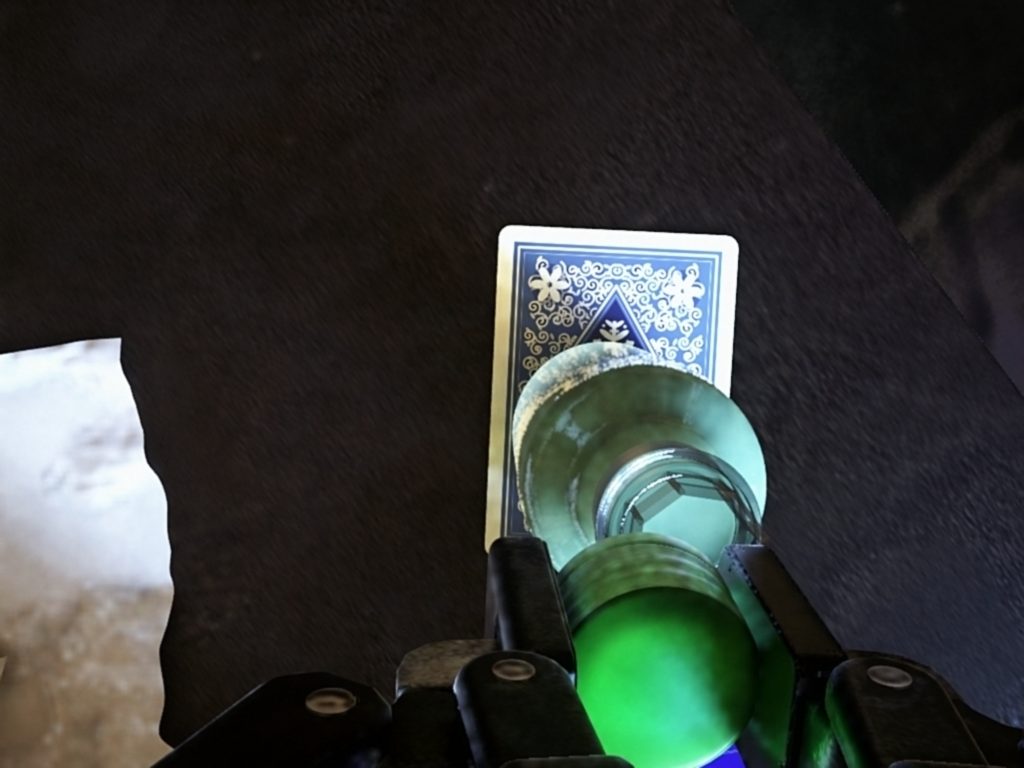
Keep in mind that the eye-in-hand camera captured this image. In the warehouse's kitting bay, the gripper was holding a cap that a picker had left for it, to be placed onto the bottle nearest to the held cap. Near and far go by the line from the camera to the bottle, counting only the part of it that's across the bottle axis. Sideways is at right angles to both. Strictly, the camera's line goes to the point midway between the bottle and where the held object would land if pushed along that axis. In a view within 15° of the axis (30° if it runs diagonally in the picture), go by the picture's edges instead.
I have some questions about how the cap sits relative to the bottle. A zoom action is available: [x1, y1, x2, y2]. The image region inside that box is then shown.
[400, 328, 840, 768]
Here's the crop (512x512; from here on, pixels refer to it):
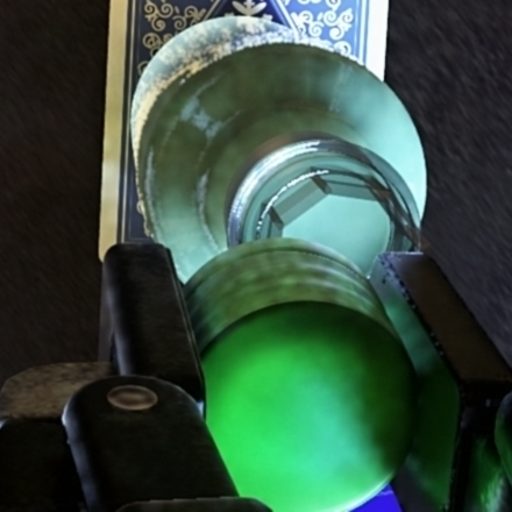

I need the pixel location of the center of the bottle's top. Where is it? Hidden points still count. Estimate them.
(346, 265)

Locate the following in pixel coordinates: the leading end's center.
(274, 341)

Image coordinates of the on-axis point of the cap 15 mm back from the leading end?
(296, 403)

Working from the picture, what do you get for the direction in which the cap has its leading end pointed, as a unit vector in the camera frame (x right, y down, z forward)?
[-0.05, -0.25, 0.97]

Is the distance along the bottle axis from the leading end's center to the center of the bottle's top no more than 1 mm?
No

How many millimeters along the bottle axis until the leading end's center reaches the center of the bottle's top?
8.3 mm

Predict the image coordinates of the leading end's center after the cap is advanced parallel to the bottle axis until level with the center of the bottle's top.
(267, 323)

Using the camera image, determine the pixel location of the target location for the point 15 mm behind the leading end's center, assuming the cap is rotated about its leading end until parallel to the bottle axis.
(291, 379)

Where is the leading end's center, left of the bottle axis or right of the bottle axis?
Left

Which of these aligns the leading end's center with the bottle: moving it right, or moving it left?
Right

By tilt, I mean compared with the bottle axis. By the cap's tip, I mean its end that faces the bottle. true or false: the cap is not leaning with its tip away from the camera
true

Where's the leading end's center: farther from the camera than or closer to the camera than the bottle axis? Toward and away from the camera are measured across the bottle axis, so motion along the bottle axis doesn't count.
Farther

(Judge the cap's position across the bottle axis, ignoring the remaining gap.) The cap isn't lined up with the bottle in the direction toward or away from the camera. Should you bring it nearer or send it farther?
Nearer
